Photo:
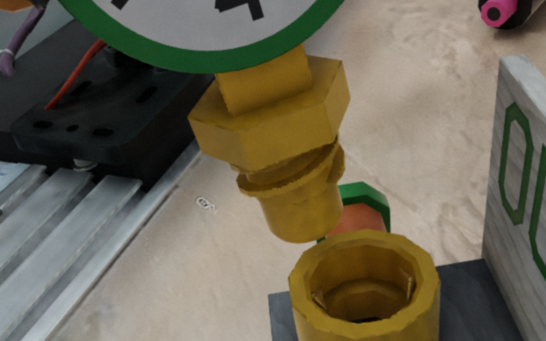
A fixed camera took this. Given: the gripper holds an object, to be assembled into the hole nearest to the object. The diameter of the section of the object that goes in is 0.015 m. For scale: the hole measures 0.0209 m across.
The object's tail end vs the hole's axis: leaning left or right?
left
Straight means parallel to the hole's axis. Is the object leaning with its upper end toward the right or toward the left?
Its upper end is leaning toward the left.
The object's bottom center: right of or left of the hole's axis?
left
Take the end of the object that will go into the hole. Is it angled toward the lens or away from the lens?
Toward the lens
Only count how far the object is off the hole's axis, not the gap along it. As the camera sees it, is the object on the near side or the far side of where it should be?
the far side
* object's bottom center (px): (307, 222)
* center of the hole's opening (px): (362, 278)
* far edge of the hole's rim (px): (356, 240)
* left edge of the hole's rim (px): (306, 284)
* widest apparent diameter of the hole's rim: 113 px
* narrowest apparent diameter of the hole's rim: 80 px
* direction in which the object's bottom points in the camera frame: [0.25, 0.75, 0.61]
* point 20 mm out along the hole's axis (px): (355, 198)
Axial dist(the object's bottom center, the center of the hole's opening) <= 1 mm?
no
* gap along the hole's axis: 10.2 mm
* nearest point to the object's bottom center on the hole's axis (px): (358, 239)
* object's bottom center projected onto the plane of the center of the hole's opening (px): (313, 259)
